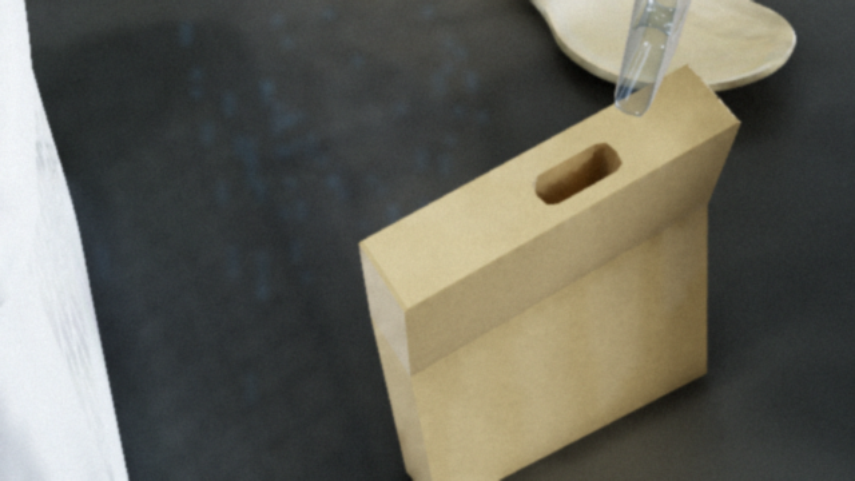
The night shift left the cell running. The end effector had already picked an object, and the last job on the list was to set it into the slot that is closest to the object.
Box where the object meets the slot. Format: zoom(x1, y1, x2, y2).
zoom(480, 0, 820, 340)
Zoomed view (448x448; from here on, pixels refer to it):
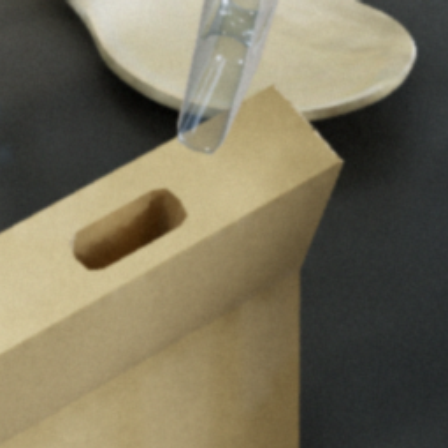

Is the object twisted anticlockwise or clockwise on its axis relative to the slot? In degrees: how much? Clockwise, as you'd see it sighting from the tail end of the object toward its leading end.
Anticlockwise, 33 degrees

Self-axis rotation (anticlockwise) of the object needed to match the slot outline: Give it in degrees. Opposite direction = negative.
-33

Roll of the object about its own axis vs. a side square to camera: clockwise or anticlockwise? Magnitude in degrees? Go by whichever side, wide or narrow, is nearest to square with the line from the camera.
Clockwise, 9 degrees

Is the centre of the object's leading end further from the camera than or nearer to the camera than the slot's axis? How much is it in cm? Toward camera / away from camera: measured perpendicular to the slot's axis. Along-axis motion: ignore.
Further, 0.83 cm

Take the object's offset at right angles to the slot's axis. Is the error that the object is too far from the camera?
Yes

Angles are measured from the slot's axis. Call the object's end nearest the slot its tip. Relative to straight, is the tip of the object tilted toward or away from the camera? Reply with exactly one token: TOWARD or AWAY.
AWAY

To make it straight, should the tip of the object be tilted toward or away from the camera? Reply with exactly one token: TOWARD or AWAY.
TOWARD
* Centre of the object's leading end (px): x=216, y=102
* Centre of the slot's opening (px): x=128, y=229
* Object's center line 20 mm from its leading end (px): x=238, y=20
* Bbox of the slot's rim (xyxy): [70, 189, 185, 269]
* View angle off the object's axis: 28 degrees
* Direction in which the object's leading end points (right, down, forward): [0.05, 0.33, 0.94]
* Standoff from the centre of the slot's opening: 2.02 cm
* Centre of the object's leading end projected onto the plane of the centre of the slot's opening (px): x=194, y=189
